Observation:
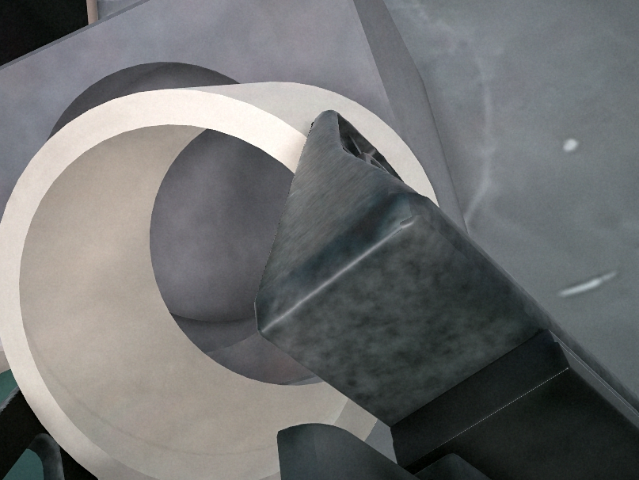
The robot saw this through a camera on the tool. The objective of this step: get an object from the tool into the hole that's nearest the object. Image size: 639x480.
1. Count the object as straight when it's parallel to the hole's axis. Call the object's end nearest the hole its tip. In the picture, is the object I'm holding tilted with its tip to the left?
No
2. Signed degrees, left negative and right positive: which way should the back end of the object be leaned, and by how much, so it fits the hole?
+4.9°
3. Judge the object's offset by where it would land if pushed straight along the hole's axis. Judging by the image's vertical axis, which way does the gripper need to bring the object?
Up
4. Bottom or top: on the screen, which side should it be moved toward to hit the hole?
top
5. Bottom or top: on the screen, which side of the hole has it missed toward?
bottom
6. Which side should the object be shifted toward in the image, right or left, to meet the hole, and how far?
Left, 38 mm
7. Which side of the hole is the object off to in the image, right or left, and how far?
Right, 38 mm
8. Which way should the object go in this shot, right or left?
It should go left.
